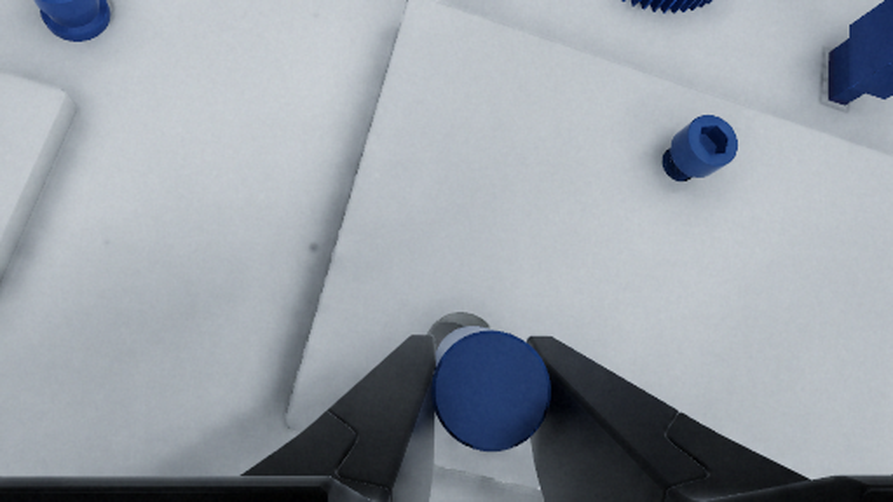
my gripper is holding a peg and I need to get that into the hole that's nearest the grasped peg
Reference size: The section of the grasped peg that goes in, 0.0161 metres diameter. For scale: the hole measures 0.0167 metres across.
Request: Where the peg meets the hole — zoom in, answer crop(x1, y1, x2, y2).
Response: crop(380, 170, 670, 460)
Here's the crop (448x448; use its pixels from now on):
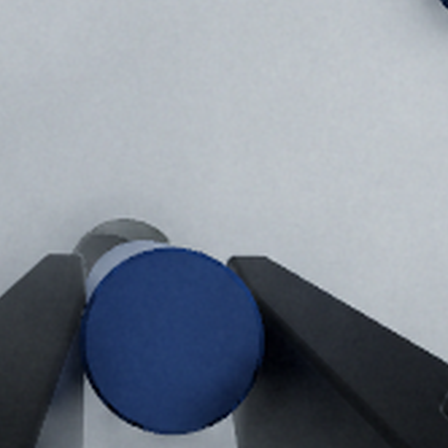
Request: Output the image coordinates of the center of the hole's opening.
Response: (126, 279)
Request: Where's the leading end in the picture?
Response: (142, 300)
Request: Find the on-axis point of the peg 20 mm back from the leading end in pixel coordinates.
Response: (151, 312)
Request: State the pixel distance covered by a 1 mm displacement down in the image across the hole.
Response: 7.3
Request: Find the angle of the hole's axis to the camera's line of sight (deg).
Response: 14.6
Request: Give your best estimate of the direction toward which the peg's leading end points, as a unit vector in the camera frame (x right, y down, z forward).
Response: [-0.01, 0.10, 0.99]
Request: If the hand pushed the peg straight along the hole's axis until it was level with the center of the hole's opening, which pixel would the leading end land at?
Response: (135, 303)
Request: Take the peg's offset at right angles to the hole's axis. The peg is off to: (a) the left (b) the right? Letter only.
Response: b
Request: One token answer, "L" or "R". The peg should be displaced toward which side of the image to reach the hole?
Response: L
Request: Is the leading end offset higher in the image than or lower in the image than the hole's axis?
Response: Lower
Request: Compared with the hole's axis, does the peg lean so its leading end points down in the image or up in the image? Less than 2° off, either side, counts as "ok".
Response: Up
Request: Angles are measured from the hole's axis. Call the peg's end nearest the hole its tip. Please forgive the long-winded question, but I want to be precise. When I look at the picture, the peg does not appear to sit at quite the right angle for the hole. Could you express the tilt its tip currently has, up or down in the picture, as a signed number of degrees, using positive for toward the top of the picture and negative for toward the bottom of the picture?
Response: +8.6°
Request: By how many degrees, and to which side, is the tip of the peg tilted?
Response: 11.3° to the right
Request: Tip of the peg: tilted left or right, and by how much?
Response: Right by 11.3°
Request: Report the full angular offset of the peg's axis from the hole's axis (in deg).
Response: 14.3
